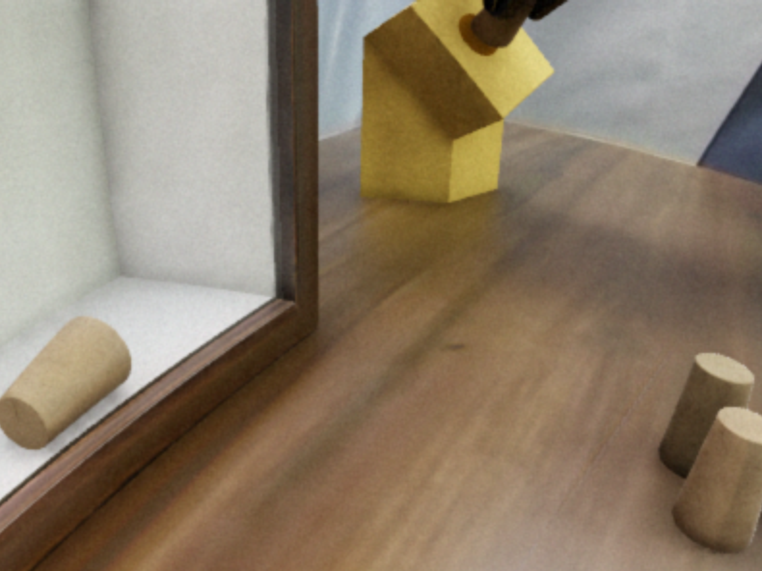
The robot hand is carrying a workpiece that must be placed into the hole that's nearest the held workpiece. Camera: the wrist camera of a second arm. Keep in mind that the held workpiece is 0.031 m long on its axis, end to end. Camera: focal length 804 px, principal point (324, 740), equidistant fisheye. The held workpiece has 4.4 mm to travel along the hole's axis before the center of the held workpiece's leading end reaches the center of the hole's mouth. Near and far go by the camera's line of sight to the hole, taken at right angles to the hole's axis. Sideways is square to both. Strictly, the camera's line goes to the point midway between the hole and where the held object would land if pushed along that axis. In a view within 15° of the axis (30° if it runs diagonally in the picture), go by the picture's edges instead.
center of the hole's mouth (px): (478, 34)
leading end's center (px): (491, 32)
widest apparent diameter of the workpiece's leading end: 45 px
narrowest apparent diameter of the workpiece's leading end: 26 px
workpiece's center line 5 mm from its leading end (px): (495, 26)
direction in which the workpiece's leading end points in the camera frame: [-0.26, -0.13, 0.96]
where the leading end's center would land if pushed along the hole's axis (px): (484, 35)
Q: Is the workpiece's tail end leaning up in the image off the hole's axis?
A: yes
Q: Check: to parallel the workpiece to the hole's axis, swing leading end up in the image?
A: yes
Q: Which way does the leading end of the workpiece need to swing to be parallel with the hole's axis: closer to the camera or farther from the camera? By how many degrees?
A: 5 degrees closer
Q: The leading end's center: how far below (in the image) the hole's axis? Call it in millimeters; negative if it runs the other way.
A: 2
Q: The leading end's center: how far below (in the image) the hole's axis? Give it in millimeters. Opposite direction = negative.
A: 2
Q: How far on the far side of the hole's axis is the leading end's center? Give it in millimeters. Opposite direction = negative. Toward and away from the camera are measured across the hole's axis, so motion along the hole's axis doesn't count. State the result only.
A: 4
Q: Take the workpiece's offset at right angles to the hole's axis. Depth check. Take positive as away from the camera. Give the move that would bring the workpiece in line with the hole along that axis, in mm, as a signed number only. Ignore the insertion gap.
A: -4
